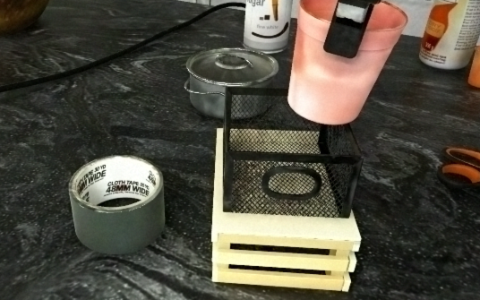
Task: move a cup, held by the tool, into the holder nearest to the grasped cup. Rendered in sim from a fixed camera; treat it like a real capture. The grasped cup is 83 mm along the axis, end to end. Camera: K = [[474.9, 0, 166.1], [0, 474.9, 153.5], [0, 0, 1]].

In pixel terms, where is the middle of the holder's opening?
(285, 117)

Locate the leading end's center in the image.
(321, 106)

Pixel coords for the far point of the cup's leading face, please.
(323, 91)

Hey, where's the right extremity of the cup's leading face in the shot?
(357, 114)

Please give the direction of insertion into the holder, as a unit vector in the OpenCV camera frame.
[0.02, 0.83, 0.55]

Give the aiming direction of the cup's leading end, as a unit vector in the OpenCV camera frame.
[-0.06, 0.79, 0.61]

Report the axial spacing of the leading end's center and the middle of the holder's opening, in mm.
6 mm

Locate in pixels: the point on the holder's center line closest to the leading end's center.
(286, 110)

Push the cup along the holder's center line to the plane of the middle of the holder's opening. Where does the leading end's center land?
(320, 113)

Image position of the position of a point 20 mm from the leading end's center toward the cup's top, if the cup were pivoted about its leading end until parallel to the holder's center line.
(325, 84)

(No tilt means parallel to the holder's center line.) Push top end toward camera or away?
away

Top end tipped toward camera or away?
toward

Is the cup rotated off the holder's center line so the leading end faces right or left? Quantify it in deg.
left, 6 degrees

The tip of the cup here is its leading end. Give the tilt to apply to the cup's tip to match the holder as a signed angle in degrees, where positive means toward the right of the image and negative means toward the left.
+6°

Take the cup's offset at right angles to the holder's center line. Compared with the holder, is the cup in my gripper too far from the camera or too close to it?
It's too far from the camera.

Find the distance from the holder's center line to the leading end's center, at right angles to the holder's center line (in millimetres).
31 mm
